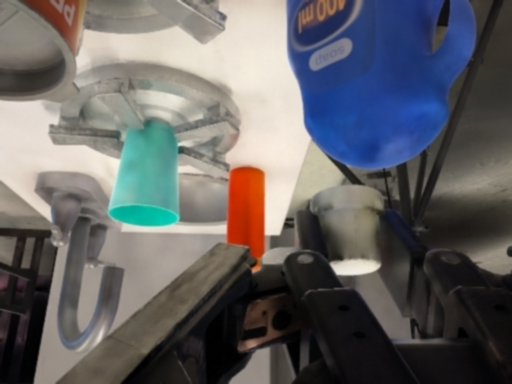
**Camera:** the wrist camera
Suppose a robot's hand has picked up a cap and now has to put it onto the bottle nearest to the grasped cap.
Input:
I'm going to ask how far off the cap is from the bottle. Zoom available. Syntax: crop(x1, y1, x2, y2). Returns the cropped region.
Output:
crop(230, 90, 450, 310)
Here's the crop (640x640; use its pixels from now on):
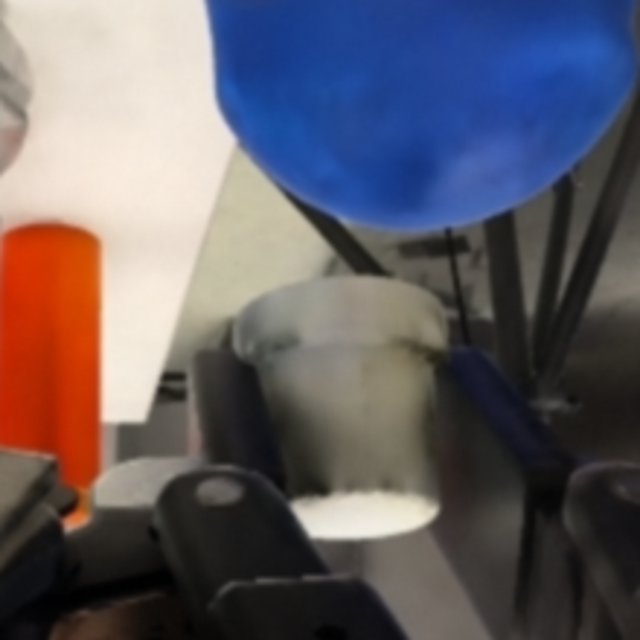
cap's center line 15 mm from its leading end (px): (346, 436)
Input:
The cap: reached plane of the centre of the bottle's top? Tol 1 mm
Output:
no
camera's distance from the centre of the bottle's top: 17.8 cm
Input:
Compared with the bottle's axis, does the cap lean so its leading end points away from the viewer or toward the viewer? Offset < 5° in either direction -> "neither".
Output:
neither
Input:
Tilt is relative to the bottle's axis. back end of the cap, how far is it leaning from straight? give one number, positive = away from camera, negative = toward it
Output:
-4°
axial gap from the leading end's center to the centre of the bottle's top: 15.9 mm
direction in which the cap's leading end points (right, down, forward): [0.01, -0.90, 0.43]
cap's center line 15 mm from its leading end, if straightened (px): (344, 439)
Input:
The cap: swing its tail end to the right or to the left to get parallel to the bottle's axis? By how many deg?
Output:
1° left
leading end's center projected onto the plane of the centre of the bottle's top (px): (329, 203)
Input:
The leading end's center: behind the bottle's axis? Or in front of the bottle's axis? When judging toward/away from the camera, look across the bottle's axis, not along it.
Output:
in front
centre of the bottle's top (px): (447, 212)
